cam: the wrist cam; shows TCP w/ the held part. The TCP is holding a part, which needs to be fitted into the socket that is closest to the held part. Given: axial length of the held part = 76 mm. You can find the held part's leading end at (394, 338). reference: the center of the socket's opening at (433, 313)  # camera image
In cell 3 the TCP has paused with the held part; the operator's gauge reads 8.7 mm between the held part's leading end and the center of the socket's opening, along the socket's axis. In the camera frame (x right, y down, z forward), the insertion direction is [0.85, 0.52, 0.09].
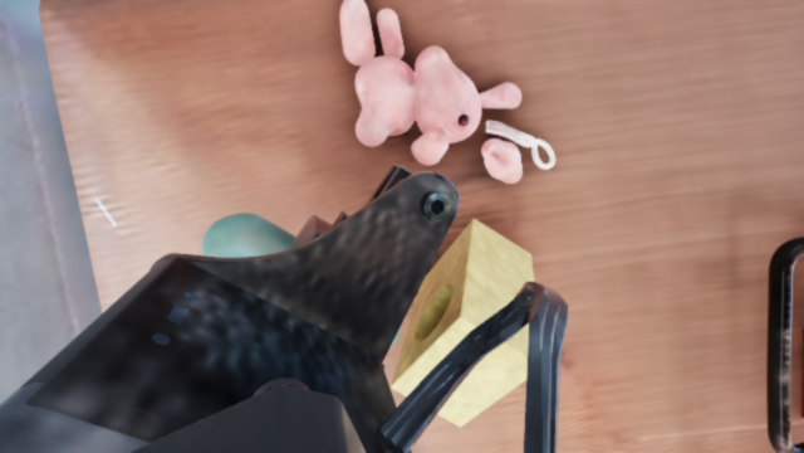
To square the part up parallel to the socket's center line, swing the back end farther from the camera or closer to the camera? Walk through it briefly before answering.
If it were straight, the part would be seen about 77° from end-on
It's seen about 67° from end-on
Its back end leans 77 - 67 = 10° closer to the camera, so its leading end points farther from the camera
Answer: Farther

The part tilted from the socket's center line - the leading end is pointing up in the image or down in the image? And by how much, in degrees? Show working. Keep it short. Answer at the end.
Leading end at (394, 338)
50 mm back along its center line: (279, 268)
If it were straight, that would be at (278, 271)
The difference has a component of 3.7 px up in the image
At about 2.9 px/mm, that's 3.7 / 2.9 = 1.3 mm
Its back end leans asin(1.3 / 50) = 1° that way, so its leading end points down in the image
Answer: Down, 1°

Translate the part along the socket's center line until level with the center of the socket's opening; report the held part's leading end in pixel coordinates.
(413, 349)
